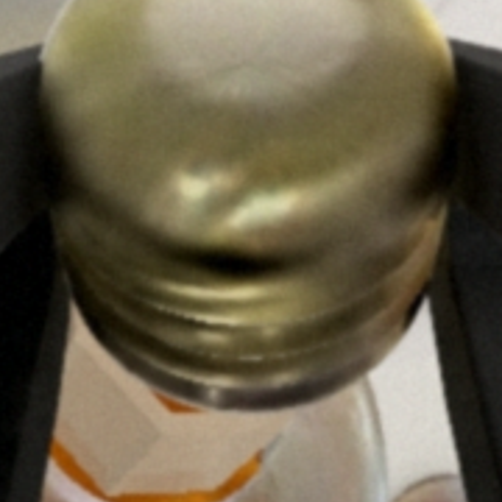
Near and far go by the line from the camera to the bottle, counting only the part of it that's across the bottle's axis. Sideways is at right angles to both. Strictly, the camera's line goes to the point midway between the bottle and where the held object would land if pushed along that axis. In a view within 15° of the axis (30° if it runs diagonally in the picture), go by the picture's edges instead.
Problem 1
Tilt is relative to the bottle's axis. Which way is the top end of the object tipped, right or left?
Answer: It's tipped left.

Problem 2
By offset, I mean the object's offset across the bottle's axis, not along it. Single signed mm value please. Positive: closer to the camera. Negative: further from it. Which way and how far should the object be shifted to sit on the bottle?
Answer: 2

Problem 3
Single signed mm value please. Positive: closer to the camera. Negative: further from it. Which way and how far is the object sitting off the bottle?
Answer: -2
